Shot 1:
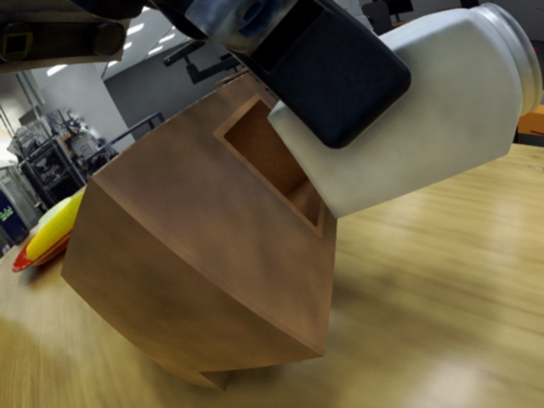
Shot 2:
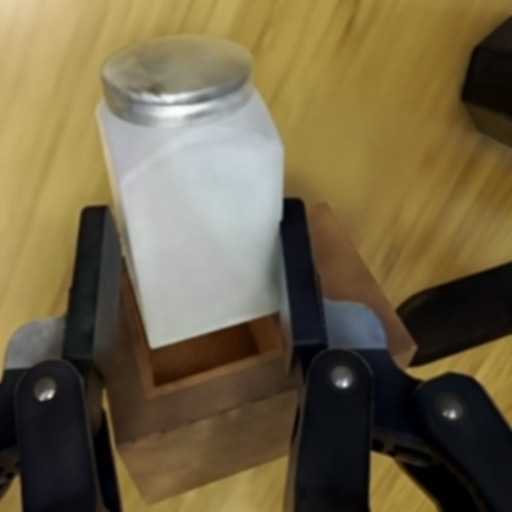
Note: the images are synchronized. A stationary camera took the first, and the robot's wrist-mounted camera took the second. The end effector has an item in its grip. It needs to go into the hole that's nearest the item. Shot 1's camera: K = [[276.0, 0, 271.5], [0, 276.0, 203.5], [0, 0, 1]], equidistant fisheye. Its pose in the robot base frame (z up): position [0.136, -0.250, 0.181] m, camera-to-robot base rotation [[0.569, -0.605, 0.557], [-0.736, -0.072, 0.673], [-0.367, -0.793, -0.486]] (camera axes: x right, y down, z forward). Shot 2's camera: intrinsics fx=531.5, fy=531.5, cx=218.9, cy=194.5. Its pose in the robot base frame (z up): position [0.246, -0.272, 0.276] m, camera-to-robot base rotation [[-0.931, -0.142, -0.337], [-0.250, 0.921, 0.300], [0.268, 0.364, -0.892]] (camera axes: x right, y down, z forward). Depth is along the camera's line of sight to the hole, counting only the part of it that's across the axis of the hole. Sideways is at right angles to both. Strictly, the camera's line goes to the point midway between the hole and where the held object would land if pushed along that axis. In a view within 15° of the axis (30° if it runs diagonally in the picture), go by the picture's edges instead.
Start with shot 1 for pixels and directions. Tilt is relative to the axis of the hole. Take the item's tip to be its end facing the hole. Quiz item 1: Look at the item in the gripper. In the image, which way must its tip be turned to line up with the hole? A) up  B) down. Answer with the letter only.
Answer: B
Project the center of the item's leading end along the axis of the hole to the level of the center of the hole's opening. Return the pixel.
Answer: (290, 160)
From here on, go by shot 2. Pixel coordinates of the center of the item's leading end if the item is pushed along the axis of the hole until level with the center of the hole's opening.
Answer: (200, 303)
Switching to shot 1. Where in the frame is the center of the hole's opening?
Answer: (285, 154)
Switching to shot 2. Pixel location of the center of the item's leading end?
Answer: (198, 285)
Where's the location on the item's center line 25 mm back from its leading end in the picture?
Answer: (191, 214)
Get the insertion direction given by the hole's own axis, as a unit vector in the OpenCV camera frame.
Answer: [0.03, 0.68, 0.73]
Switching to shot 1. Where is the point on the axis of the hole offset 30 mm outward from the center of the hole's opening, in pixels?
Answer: (362, 94)
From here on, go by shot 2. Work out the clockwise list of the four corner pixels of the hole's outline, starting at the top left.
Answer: (126, 279), (240, 247), (284, 346), (153, 388)
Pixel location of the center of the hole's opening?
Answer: (201, 310)
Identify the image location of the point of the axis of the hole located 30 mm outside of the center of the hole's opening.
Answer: (193, 247)
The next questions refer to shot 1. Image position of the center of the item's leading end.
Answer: (312, 143)
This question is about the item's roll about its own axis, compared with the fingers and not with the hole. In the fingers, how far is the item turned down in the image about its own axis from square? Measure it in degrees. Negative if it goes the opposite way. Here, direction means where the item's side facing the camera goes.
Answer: 17
